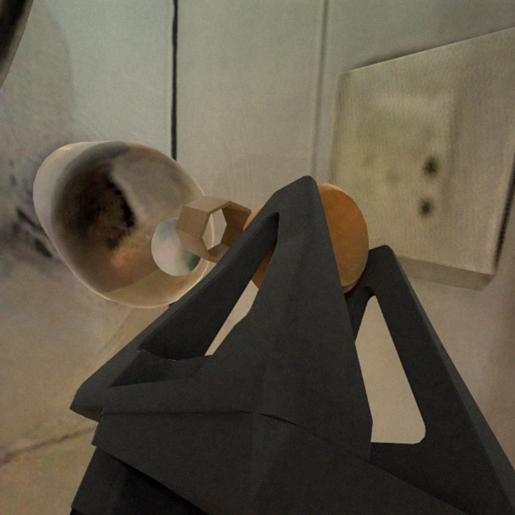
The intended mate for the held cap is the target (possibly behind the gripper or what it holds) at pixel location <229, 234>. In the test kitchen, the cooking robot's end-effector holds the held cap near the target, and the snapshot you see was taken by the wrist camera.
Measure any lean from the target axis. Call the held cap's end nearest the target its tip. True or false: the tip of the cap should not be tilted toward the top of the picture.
False
